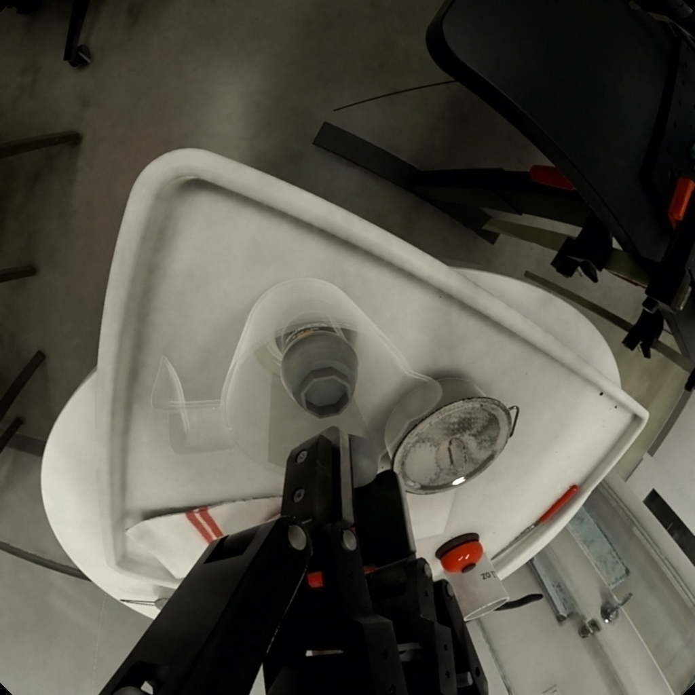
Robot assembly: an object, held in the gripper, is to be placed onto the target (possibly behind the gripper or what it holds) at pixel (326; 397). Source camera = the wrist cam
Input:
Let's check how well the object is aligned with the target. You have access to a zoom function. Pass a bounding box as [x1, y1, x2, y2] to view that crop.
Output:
[220, 290, 420, 490]
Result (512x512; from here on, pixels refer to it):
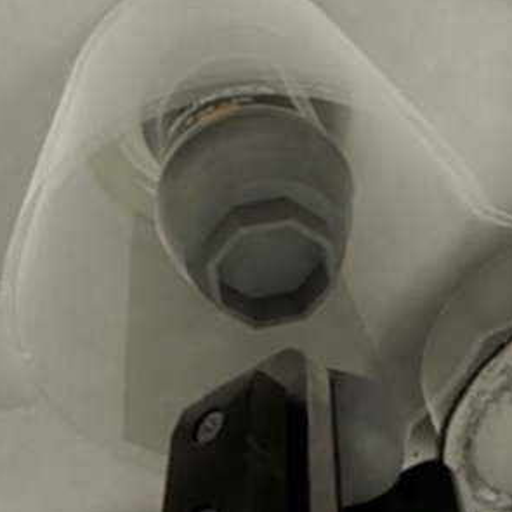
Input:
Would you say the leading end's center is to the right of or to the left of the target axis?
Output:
Right
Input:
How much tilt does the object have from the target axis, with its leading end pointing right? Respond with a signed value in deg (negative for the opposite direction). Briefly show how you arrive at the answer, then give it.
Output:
Leading end at (318, 418)
10 mm back along its center line: (310, 473)
If it were straight, that would be at (331, 465)
The difference has a component of 22.1 px left
At about 6.62 px/mm, that's 22.1 / 6.62 = 3.3 mm
Its rear end leans asin(3.3 / 10) = 19° that way, so its leading end points right
So: 19
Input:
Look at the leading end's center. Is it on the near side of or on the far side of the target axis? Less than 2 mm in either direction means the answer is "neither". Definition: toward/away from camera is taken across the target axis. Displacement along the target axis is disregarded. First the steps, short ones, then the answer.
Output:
Leading end at (318, 418), target at (273, 276)
Gap along the axis ≈ 24.7 mm
Pushed straight on, it lands at (292, 322)
Its miss has a component of 49.1 px to the far side
Scale that way ≈ 4.38 px/mm
Offset = 49.1 / 4.38 = 11.2 mm
So: Far side
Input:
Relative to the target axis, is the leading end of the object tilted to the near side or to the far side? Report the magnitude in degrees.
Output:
Near side, 11°
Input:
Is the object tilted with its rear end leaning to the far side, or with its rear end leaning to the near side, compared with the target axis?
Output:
Far side
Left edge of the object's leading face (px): (227, 415)
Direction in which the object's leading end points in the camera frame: [0.11, -0.66, 0.75]
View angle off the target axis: 37°
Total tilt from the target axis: 22°
